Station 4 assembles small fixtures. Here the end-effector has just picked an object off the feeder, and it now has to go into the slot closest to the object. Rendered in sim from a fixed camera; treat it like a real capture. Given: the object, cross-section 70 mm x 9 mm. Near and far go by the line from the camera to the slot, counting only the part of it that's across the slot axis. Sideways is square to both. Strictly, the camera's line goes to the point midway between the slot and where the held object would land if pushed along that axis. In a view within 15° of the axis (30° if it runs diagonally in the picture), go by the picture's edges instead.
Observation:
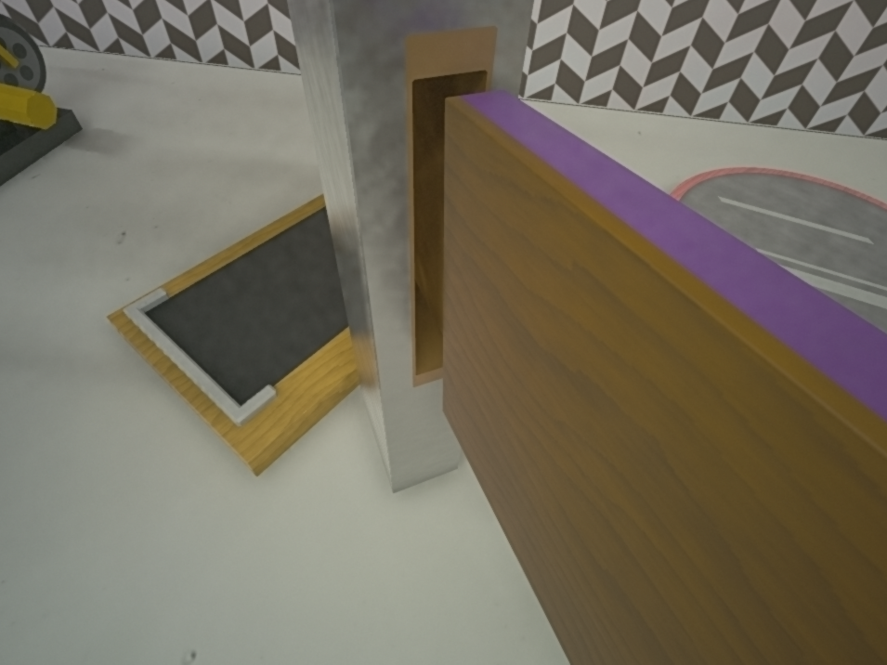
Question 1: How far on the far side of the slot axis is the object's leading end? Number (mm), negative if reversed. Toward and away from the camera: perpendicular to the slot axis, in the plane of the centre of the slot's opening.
+1.0

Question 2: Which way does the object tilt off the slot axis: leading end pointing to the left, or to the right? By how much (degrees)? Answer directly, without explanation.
Left, 4 deg

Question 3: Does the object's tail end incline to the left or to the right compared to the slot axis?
Right

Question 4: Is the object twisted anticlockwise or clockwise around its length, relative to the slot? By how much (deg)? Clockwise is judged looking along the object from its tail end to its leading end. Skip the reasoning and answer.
Clockwise, 1 deg

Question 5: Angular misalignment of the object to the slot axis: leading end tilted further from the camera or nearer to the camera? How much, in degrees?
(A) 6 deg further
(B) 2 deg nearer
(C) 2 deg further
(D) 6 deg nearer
A

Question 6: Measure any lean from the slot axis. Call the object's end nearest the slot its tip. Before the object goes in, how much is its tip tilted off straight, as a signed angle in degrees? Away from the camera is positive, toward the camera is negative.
+6°
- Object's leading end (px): (465, 291)
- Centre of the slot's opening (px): (441, 267)
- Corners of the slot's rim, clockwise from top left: (412, 79), (487, 69), (456, 362), (415, 375)
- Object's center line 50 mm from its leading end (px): (653, 560)
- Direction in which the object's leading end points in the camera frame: [-0.39, -0.63, 0.68]
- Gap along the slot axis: 7.1 mm
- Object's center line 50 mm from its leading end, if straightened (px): (630, 578)
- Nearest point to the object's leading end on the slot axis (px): (455, 293)
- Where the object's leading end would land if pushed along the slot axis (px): (450, 266)
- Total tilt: 7 deg
